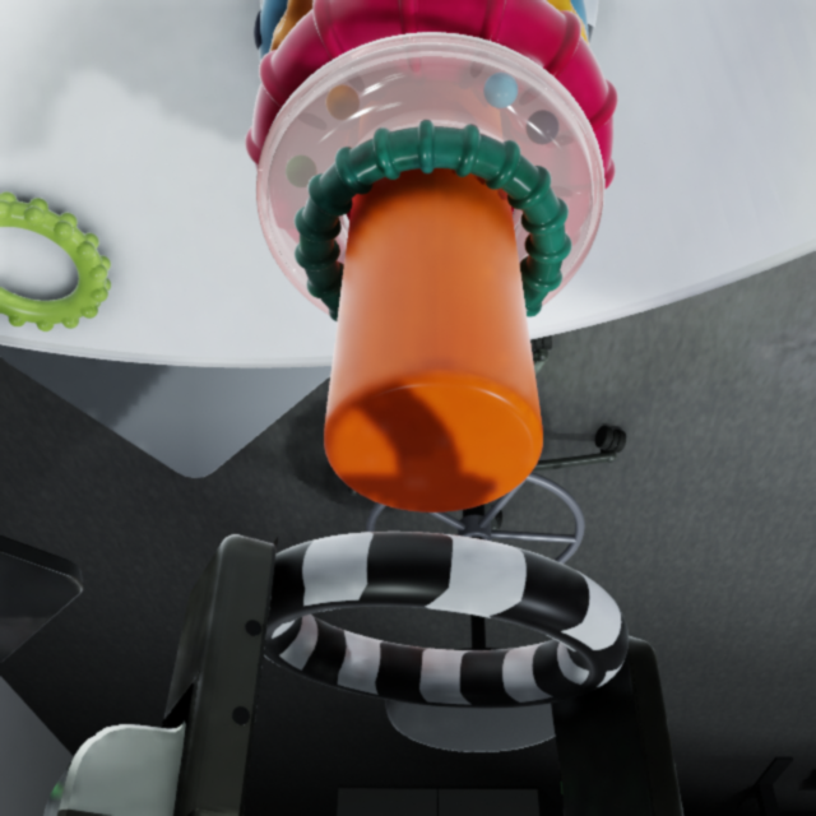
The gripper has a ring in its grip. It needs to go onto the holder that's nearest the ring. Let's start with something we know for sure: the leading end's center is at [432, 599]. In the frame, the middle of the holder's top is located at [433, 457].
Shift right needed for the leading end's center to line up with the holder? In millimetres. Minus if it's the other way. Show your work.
Leading end at [432, 599], holder at [433, 457]
Gap along the axis ≈ 29.4 mm
Pushed straight on, it lands at [431, 455]
Its miss has a component of 1.7 px left
Scale that way ≈ 5.48 px/mm
Offset = 1.7 / 5.48 = 0.3 mm
Answer: 0.3
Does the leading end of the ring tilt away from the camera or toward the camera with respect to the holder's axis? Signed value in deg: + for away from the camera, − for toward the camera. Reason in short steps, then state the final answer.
Leading end at [432, 599]
10 mm back along its center line: [427, 661]
If it were straight, that would be at [432, 657]
The difference has a component of 4.8 px away from the camera
At about 2.9 px/mm, that's 4.8 / 2.9 = 1.7 mm
Its rear end leans asin(1.7 / 10) = 10° that way, so its leading end points toward the camera
Answer: -10
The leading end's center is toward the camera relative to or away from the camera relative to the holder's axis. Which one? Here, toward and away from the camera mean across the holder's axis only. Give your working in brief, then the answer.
Leading end at [432, 599], holder at [433, 457]
Gap along the axis ≈ 29.4 mm
Pushed straight on, it lands at [431, 455]
Its miss has a component of 2.4 px toward the camera
Scale that way ≈ 3.39 px/mm
Offset = 2.4 / 3.39 = 0.7 mm
Answer: Toward
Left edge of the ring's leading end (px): [256, 584]
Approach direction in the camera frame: [0.01, -0.75, 0.66]
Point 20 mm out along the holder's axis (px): [433, 551]
